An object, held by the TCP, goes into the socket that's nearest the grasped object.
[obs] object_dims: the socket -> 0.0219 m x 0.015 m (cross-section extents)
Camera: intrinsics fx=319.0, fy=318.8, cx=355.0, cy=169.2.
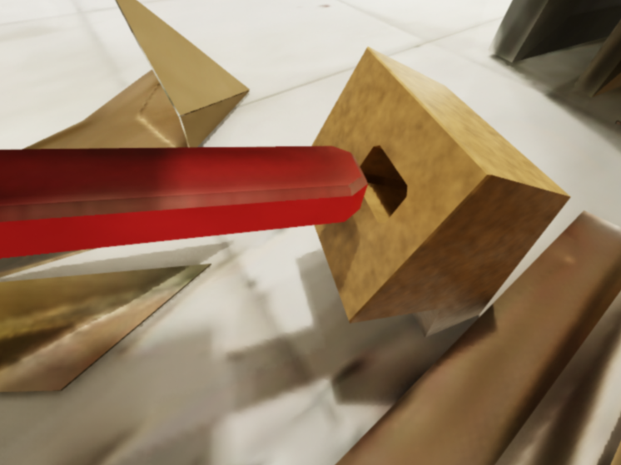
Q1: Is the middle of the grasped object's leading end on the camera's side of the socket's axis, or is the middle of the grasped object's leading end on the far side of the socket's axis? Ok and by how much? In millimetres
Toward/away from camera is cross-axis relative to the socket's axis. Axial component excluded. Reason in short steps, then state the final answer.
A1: Leading end at [357, 181], socket at [378, 182]
Gap along the axis ≈ 5.8 mm
Pushed straight in, it lands at [372, 184]
Its miss has a component of 6.5 px away from the camera
Scale that way ≈ 2.17 px/mm
Offset = 6.5 / 2.17 = 3.0 mm
Final answer: 3.0 mm to the far side
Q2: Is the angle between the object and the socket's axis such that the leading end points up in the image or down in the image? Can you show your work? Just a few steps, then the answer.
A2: Leading end at [357, 181]
50 mm back along its center line: [160, 191]
If it were straight, that would be at [161, 148]
The difference has a component of 46.9 px down in the image
At about 4.61 px/mm, that's 46.9 / 4.61 = 10.2 mm
Its rear end leans asin(10.2 / 50) = 12° that way, so its leading end points up in the image
Final answer: Up
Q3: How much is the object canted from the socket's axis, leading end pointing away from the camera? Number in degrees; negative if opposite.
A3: -15
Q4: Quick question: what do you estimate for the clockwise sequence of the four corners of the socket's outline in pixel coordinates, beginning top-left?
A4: [377, 141], [411, 191], [380, 228], [353, 176]
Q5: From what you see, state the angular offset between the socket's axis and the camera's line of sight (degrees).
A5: 49
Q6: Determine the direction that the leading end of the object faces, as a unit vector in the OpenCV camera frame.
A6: [0.93, -0.03, 0.37]
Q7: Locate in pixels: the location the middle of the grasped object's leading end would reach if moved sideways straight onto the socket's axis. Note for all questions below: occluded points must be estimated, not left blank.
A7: [363, 180]
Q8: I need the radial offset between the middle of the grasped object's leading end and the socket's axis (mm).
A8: 3.1
